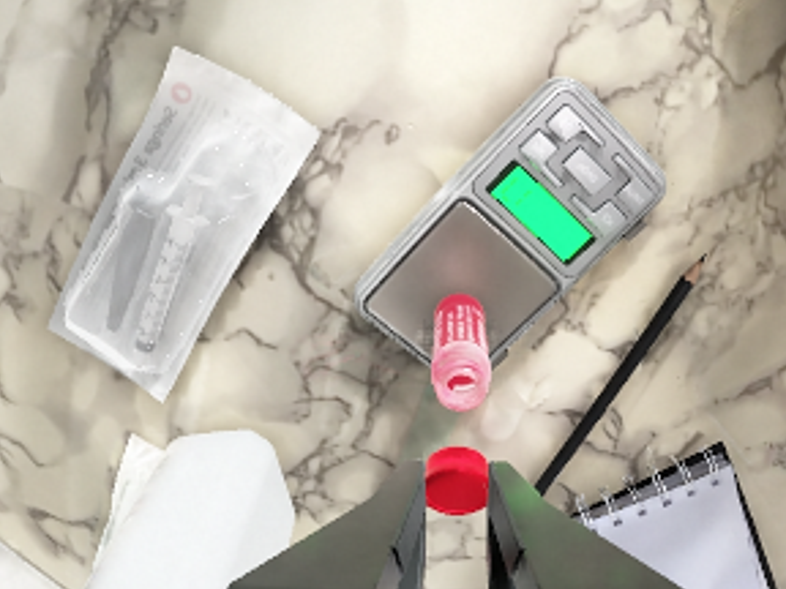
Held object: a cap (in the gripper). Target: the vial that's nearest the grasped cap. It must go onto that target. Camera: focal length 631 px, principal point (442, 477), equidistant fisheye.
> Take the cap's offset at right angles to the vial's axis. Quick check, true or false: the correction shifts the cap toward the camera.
True
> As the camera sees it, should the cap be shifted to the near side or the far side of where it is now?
the near side
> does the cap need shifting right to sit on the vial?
yes
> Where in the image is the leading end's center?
(456, 466)
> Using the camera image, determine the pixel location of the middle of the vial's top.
(461, 389)
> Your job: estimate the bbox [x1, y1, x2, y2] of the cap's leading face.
[425, 445, 488, 486]
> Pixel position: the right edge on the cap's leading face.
(488, 466)
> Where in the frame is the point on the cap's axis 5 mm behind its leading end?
(456, 482)
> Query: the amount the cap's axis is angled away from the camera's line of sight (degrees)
48.8 degrees
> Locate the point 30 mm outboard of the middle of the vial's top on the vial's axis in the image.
(463, 444)
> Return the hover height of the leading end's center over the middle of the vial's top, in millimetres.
35.3 mm
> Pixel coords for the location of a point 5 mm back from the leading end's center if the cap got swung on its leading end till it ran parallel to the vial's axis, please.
(457, 478)
